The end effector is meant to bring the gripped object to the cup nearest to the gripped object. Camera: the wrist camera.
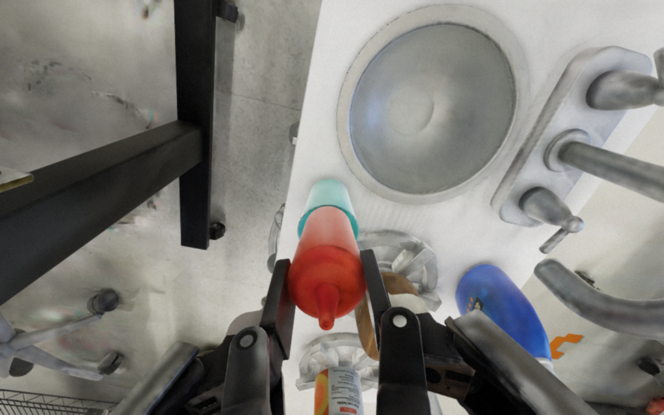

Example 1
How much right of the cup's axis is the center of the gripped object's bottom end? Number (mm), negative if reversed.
-0.4

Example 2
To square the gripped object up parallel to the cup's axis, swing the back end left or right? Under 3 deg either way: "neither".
neither

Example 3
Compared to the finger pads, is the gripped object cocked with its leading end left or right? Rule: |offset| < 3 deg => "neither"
neither

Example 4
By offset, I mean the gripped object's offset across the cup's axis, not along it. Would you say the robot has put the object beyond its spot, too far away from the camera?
No

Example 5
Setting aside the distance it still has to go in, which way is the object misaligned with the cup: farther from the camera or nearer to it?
Nearer

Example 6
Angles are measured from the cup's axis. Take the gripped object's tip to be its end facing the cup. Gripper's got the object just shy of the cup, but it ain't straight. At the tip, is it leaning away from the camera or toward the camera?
Away

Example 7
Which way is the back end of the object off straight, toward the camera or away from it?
Toward the camera, by 15.2°.
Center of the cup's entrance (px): [328, 232]
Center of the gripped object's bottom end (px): [327, 228]
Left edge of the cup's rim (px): [298, 231]
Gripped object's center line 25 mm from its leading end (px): [327, 238]
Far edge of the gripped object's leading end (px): [327, 249]
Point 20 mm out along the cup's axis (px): [328, 247]
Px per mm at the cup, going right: 1.3
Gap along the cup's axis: 7.1 mm
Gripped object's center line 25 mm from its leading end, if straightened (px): [327, 247]
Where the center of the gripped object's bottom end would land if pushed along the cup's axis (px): [328, 223]
